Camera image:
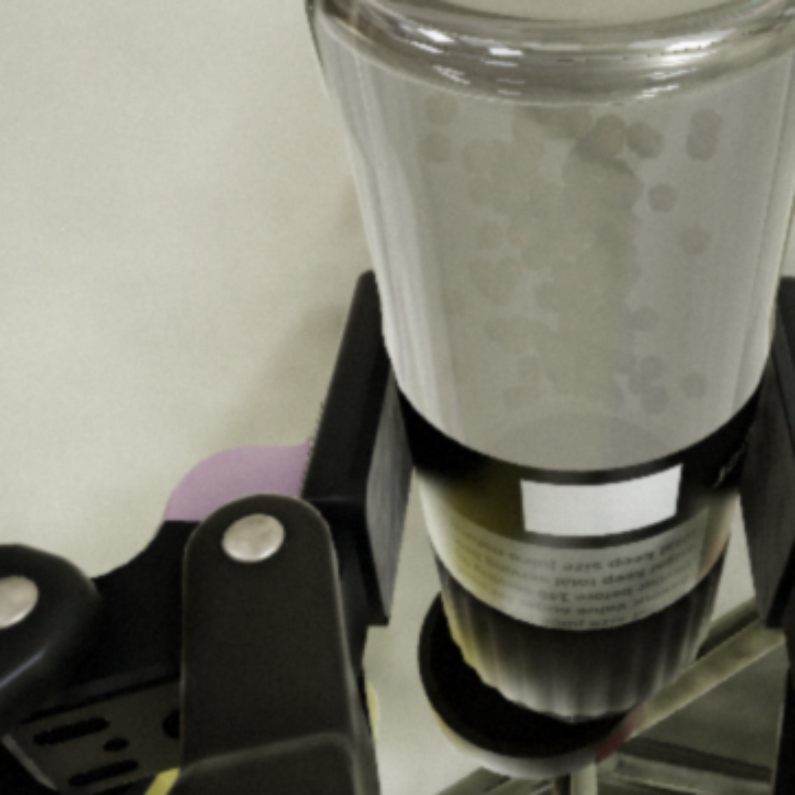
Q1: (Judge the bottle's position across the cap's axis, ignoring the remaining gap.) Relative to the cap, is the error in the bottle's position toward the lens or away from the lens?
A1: Toward the lens

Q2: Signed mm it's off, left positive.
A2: -8.0 mm

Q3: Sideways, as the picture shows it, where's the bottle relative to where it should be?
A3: Too far right

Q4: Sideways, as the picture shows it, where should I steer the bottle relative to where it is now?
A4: Further left
